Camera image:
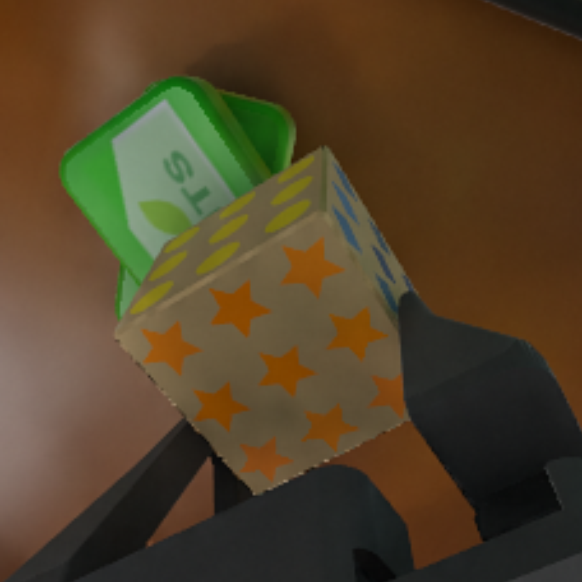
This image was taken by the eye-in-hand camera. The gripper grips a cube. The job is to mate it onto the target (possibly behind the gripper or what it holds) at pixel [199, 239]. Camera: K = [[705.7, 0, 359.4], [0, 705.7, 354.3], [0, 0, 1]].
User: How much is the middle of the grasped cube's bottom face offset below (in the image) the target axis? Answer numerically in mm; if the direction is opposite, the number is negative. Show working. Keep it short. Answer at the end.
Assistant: Leading end at (296, 273), target at (199, 239)
Gap along the axis ≈ 10.9 mm
Pushed straight on, it lands at (300, 264)
Its miss has a component of 23.9 px toward the bottom of the picture
Scale that way ≈ 3.27 px/mm
Offset = 23.9 / 3.27 = 7.3 mm
Answer: +7.3

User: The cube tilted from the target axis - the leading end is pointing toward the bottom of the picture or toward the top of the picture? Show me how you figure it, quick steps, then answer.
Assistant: Leading end at (296, 273)
50 mm back along its center line: (286, 361)
If it were straight, that would be at (268, 328)
The difference has a component of 34.0 px toward the bottom of the picture
At about 4.18 px/mm, that's 34.0 / 4.18 = 8.1 mm
Its rear end leans asin(8.1 / 50) = 9° that way, so its leading end points toward the top of the picture
Answer: Up

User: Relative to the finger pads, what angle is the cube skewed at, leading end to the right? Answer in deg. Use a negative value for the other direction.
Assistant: 0

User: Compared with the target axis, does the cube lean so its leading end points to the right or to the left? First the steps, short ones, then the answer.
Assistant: Leading end at (296, 273)
50 mm back along its center line: (286, 361)
If it were straight, that would be at (268, 328)
The difference has a component of 15.5 px to the right
At about 4.42 px/mm, that's 15.5 / 4.42 = 3.5 mm
Its rear end leans asin(3.5 / 50) = 4° that way, so its leading end points to the left
Answer: Left

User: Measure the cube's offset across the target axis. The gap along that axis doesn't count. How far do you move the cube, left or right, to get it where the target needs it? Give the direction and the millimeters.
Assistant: 30.5 mm left

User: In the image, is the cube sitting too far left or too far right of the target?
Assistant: Right

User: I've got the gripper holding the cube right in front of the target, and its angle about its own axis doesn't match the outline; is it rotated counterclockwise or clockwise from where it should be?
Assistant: It's rotated 2° clockwise from where it should be.

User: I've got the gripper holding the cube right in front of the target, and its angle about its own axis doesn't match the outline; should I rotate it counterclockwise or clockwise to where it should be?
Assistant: Rotate it 2° counterclockwise.
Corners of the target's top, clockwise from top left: (46, 166), (183, 65), (344, 309), (213, 388)
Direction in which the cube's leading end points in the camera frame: [-0.03, -0.50, 0.87]
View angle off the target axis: 19 degrees
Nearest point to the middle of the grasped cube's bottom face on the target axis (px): (189, 247)
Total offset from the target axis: 31.3 mm
